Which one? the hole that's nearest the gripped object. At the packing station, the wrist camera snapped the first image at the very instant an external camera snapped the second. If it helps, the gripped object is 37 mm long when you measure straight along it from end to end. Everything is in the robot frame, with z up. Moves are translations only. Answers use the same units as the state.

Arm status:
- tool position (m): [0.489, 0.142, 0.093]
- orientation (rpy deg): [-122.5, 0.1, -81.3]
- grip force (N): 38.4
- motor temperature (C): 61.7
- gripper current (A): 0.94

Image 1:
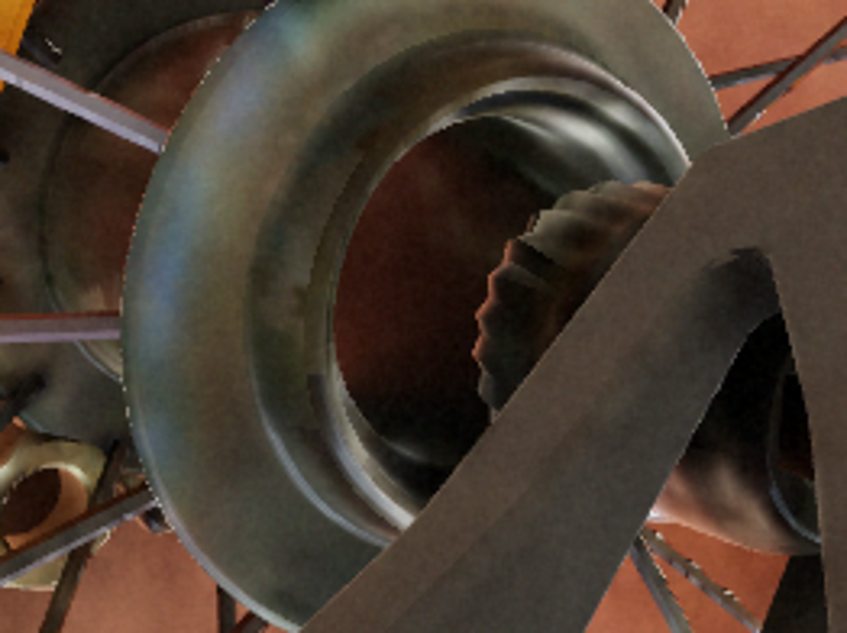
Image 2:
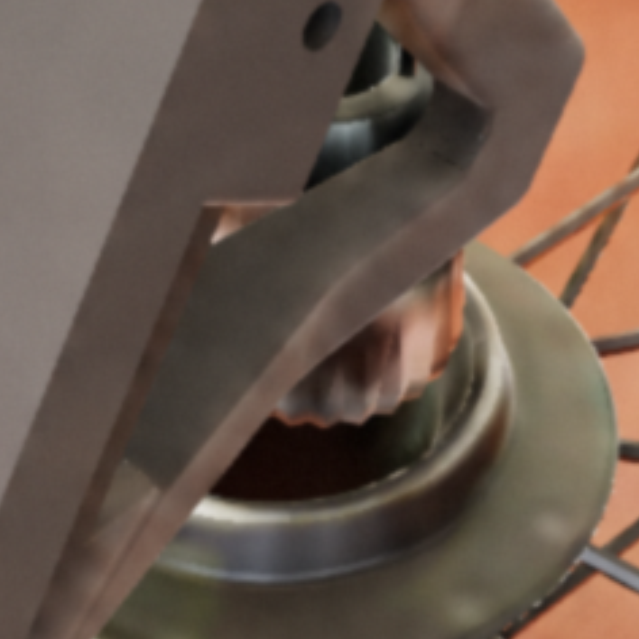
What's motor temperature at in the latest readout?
61.7 C
